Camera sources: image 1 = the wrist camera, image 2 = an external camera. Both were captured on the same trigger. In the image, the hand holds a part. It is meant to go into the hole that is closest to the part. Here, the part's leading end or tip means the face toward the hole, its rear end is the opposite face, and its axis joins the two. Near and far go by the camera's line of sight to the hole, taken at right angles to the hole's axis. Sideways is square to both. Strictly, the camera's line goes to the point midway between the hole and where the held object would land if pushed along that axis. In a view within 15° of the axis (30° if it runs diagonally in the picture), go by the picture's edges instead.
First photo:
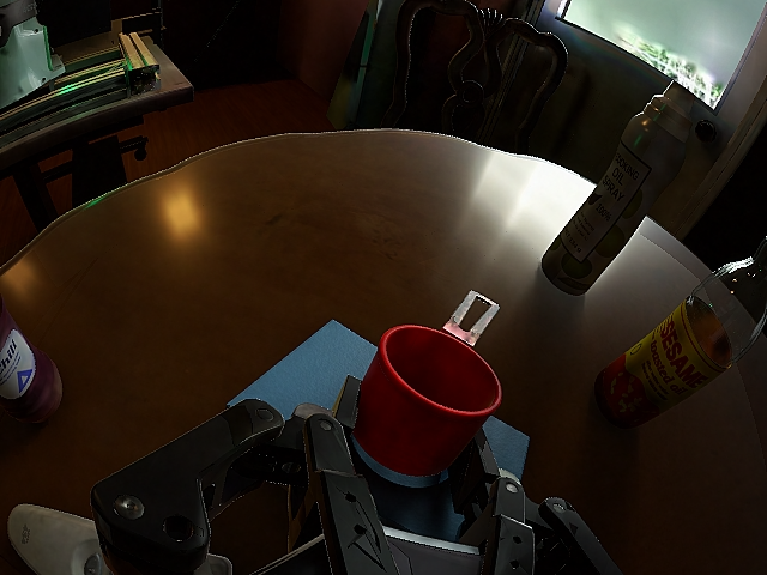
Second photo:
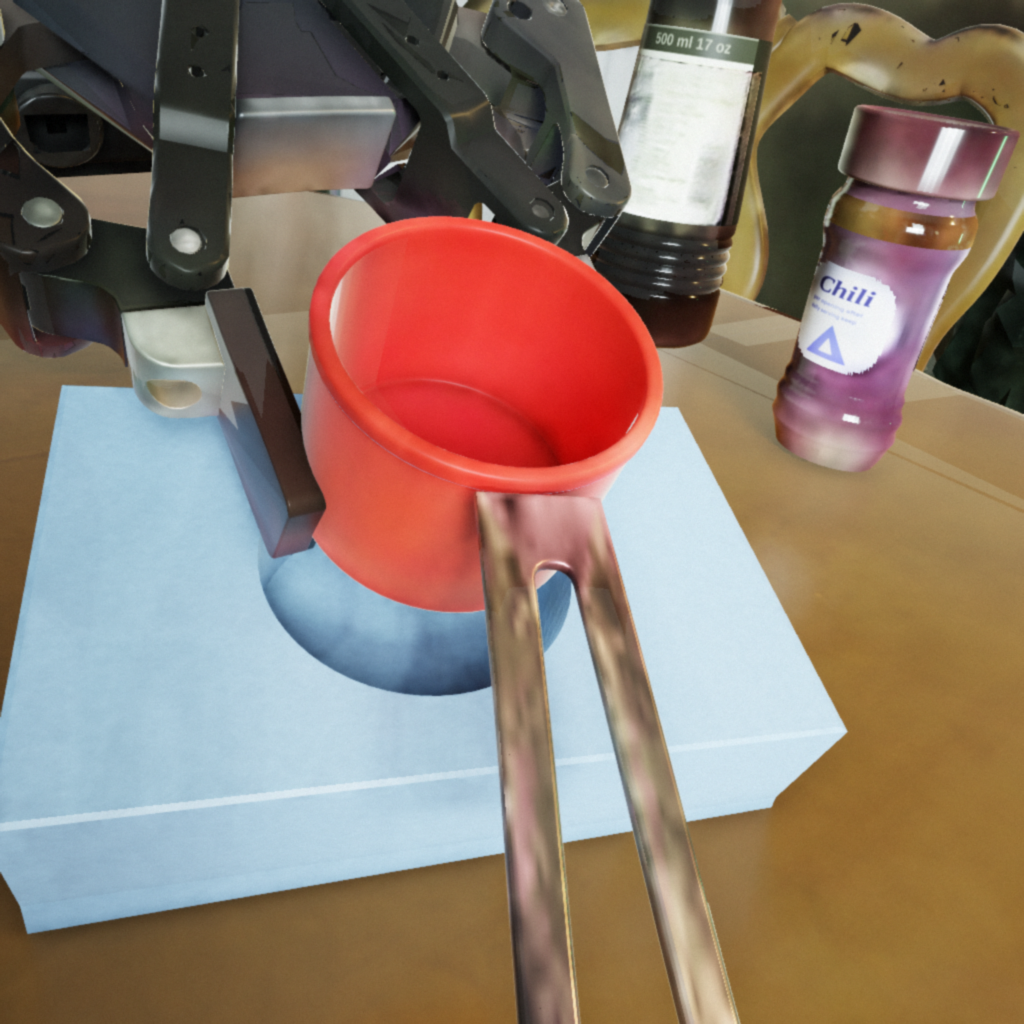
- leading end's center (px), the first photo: (404, 428)
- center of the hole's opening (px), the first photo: (408, 433)
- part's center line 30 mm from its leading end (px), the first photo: (436, 378)
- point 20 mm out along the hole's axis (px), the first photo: (426, 408)
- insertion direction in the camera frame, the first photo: [-0.32, 0.79, 0.52]
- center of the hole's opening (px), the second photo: (421, 556)
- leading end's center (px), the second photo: (441, 486)
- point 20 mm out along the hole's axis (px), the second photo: (441, 476)
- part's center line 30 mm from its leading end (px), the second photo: (485, 365)
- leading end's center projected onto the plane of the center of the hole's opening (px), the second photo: (431, 524)
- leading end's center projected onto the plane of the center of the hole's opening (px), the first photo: (395, 440)
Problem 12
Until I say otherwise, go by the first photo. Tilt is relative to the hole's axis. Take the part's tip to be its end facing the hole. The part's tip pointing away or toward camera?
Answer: toward
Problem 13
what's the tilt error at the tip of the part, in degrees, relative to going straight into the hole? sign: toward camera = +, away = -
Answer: +8.1°
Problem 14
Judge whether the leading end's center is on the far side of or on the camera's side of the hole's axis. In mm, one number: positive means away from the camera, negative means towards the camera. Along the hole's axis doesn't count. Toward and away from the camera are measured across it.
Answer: -7.6
